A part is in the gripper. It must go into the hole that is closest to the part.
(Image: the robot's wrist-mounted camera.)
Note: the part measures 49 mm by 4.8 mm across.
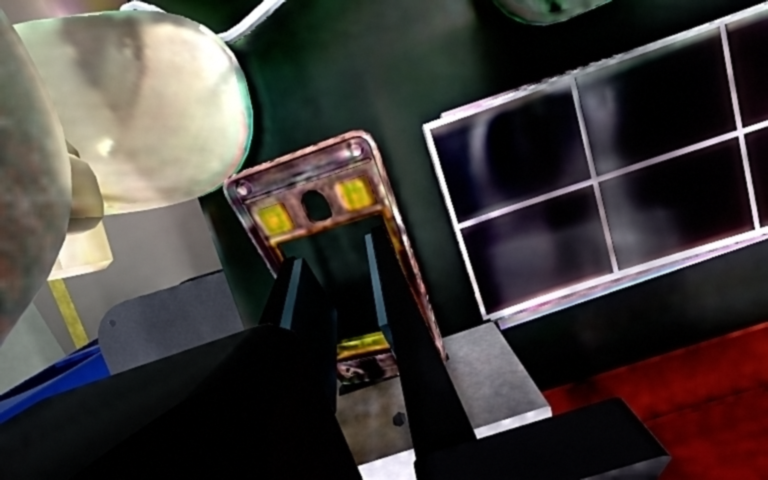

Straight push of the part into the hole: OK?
No. Roll the part 8.7° counterclockwise, as seen from its rear end. Then push it straight in.
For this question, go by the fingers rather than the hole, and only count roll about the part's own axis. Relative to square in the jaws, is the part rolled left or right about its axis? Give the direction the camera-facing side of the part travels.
Left
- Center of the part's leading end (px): x=392, y=371
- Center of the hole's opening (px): x=392, y=372
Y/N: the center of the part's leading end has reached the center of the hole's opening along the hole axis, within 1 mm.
Yes
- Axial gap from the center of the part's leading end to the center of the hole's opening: 0.5 mm
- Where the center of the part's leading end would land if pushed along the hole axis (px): x=393, y=372
